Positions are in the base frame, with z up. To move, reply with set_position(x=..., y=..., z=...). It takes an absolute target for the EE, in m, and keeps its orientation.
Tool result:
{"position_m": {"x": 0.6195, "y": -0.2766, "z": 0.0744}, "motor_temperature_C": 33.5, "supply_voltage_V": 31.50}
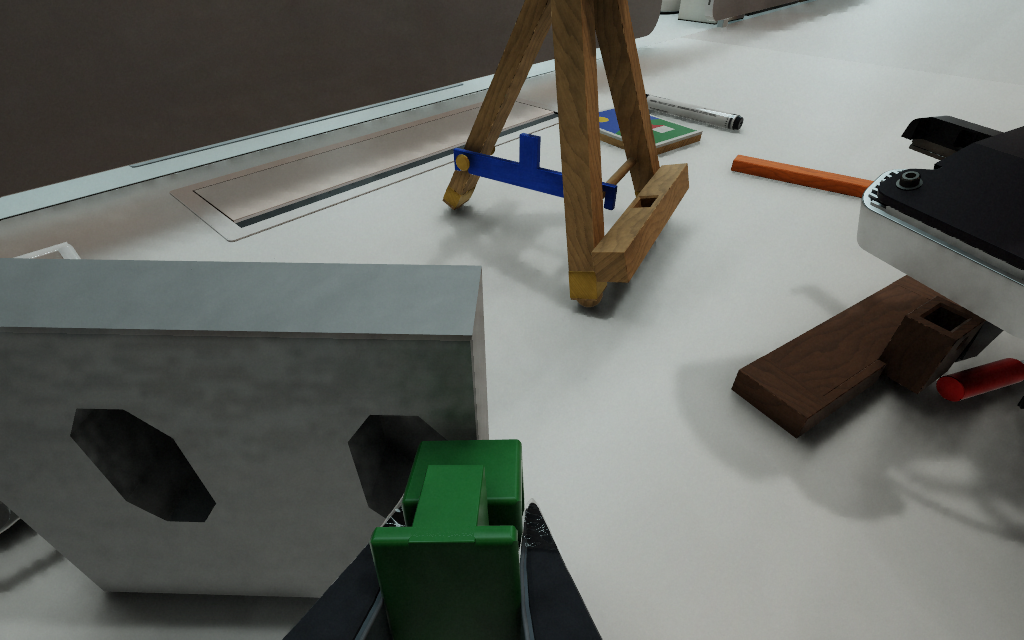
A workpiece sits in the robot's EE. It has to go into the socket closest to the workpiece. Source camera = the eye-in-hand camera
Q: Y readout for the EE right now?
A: -0.2766
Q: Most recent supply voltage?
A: 31.50 V
